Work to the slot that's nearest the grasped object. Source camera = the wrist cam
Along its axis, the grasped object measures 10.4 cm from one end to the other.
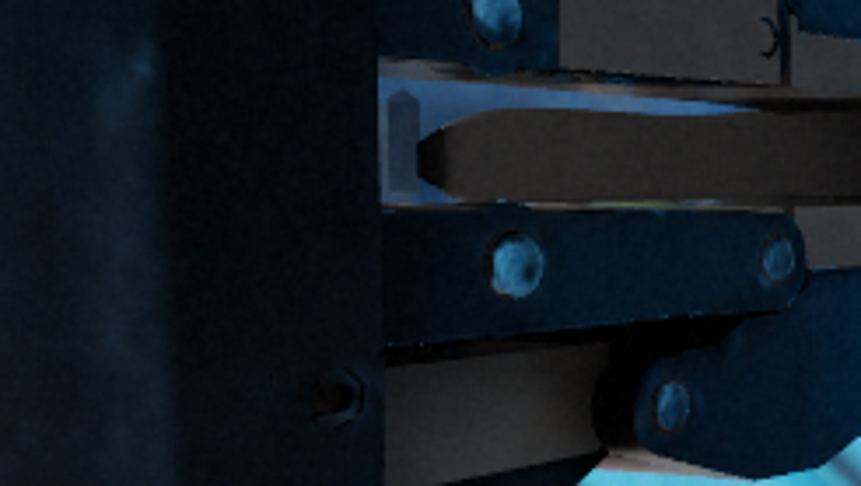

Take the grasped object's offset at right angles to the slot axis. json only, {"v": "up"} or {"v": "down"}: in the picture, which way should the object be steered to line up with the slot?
{"v": "up"}
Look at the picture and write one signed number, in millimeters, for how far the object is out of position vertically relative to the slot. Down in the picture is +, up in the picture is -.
+1.7 mm
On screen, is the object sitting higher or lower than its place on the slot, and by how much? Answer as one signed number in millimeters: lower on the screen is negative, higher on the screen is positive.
-1.7 mm
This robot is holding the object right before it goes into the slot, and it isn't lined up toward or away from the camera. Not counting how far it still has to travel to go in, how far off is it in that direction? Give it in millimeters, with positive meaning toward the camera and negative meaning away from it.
-1.7 mm
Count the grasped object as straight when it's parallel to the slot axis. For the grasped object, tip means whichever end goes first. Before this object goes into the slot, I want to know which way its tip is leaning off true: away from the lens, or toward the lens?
Away from the lens
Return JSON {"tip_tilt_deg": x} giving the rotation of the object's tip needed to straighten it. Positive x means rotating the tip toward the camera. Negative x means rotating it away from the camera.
{"tip_tilt_deg": 4}
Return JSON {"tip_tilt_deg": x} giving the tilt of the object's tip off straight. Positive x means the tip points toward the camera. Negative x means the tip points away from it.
{"tip_tilt_deg": -4}
